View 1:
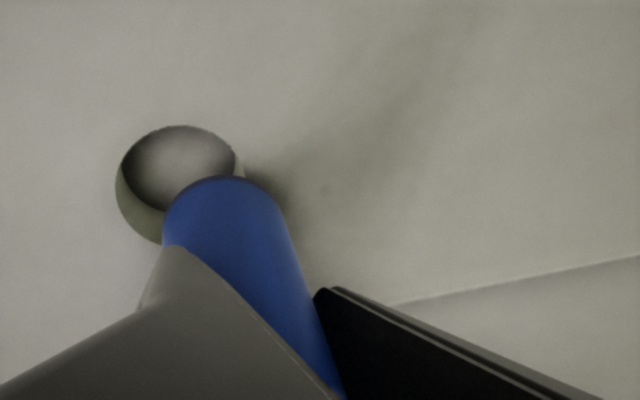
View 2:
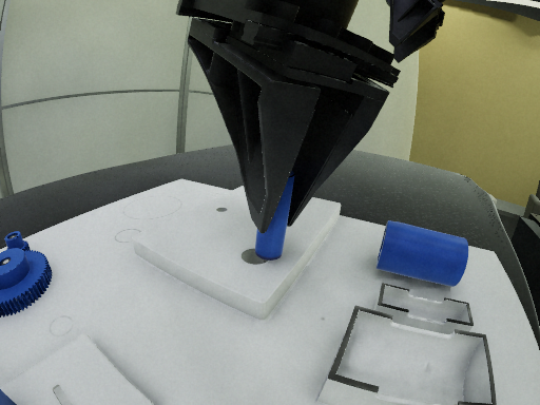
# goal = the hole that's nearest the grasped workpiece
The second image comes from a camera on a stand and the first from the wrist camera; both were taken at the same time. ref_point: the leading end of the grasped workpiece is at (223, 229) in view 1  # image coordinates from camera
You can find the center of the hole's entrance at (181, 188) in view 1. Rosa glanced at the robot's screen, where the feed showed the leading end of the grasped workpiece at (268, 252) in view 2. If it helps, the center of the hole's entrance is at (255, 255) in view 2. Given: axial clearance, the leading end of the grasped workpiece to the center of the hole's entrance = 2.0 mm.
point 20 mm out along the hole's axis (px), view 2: (256, 225)
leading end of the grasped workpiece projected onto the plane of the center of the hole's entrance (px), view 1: (222, 224)

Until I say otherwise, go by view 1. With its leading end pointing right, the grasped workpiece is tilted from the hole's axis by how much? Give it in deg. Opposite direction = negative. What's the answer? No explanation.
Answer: 1
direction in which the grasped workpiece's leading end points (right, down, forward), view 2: [-0.10, 0.90, 0.42]
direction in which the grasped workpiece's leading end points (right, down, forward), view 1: [-0.19, -0.40, 0.90]

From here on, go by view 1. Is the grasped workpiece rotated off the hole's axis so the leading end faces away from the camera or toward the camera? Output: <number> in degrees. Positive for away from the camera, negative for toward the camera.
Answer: -5

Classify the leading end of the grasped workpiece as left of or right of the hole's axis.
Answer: right

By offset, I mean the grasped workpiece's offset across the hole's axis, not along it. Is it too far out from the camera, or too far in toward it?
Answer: Too far out from the camera, 6 mm.
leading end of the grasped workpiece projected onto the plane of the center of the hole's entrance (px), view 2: (268, 255)
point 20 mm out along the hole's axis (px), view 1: (187, 244)
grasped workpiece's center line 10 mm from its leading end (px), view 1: (229, 264)
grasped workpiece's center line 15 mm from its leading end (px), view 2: (271, 230)
